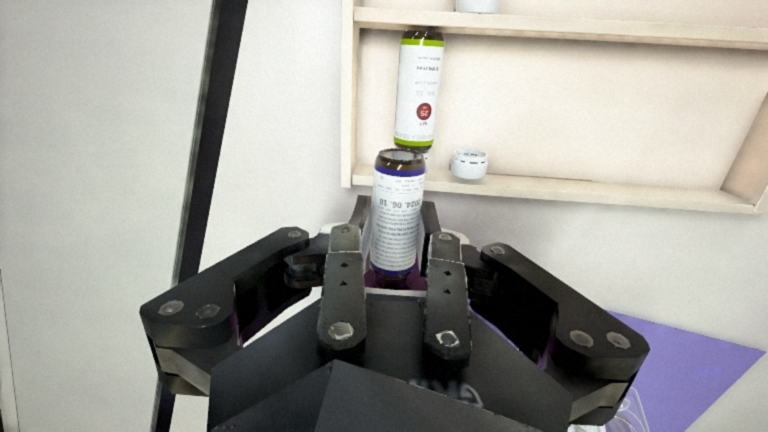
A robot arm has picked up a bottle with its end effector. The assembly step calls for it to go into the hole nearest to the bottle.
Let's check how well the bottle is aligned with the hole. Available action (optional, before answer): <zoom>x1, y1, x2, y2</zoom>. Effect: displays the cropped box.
<zoom>240, 110, 490, 360</zoom>
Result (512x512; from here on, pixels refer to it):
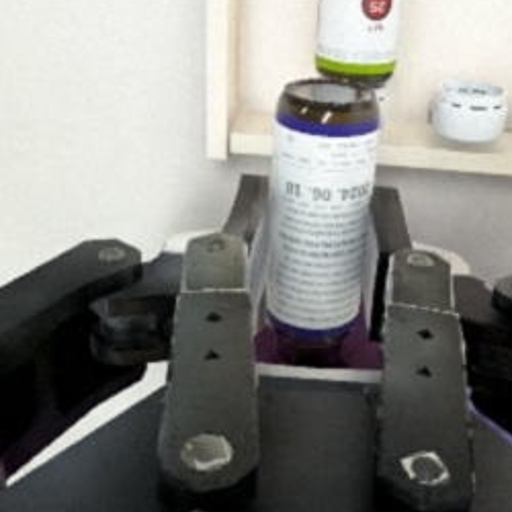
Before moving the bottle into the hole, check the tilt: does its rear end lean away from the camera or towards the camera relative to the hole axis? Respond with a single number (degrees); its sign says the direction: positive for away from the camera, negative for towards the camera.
0
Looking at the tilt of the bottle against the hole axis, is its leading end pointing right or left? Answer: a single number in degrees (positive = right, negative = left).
-1
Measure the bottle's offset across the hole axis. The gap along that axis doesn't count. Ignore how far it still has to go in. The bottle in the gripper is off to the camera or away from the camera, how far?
Away from the camera, 8.9 mm.
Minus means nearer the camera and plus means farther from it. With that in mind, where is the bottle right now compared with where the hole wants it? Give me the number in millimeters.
+8.9 mm
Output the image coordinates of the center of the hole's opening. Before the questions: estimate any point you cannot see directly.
(307, 377)
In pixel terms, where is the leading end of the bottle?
(308, 345)
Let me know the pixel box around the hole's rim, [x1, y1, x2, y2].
[258, 349, 355, 410]
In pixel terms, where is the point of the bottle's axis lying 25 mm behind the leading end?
(315, 264)
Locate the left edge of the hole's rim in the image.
(258, 374)
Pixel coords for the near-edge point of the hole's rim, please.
(305, 410)
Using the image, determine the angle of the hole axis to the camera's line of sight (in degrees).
52
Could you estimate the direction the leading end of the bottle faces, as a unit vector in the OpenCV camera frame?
[-0.06, 0.90, 0.44]
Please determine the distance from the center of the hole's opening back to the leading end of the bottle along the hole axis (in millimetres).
3.7
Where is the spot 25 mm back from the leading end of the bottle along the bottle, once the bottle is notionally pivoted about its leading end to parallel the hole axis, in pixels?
(313, 264)
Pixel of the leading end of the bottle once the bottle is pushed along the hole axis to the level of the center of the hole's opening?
(307, 357)
